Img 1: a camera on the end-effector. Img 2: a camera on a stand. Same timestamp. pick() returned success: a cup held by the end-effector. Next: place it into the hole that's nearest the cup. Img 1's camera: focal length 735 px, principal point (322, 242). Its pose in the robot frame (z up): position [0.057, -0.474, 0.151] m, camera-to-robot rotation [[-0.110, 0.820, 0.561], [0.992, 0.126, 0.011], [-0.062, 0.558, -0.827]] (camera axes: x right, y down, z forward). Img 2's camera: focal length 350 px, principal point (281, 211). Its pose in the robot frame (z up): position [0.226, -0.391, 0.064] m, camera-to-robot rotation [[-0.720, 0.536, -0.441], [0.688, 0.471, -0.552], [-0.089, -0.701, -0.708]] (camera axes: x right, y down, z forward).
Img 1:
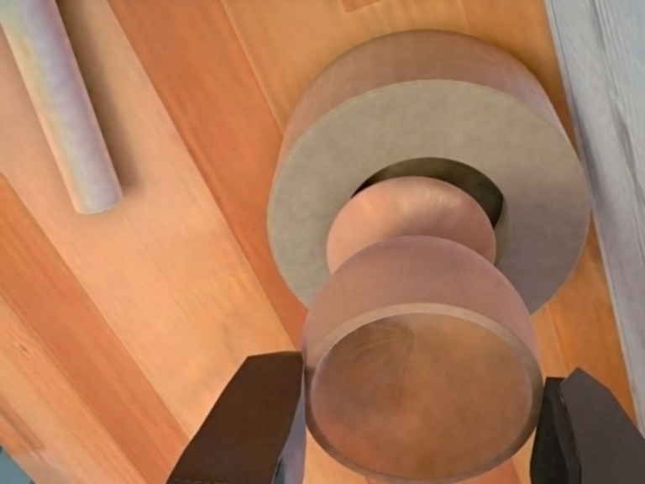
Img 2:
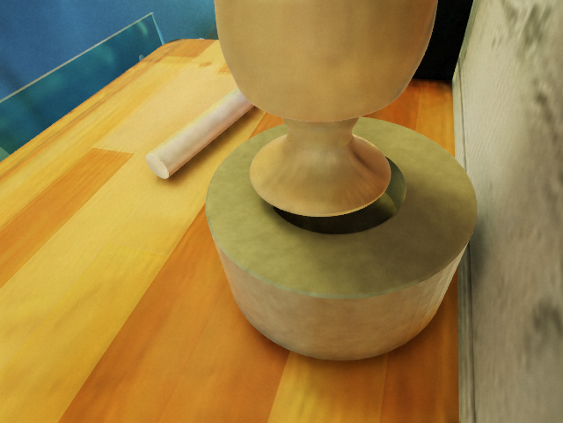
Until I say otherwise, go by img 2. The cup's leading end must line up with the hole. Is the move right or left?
Right
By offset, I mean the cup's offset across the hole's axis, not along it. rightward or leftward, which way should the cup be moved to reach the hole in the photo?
rightward
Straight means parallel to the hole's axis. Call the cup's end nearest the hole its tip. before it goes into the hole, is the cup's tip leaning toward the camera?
yes
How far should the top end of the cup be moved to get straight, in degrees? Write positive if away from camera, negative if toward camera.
-3°
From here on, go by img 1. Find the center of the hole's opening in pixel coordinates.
(425, 232)
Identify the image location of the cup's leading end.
(409, 248)
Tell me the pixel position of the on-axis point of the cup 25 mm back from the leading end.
(413, 304)
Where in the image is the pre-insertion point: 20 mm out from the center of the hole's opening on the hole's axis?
(429, 278)
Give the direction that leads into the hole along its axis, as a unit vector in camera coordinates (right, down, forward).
[0.06, -0.56, 0.83]
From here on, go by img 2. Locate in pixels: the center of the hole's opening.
(334, 182)
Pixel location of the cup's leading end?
(318, 173)
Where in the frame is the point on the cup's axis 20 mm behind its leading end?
(320, 114)
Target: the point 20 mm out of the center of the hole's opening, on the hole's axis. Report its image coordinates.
(335, 127)
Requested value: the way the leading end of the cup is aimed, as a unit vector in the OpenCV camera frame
[0.05, 0.74, 0.67]
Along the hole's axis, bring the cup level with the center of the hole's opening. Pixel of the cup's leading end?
(318, 182)
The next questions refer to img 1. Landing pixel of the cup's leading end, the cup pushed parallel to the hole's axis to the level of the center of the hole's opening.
(409, 240)
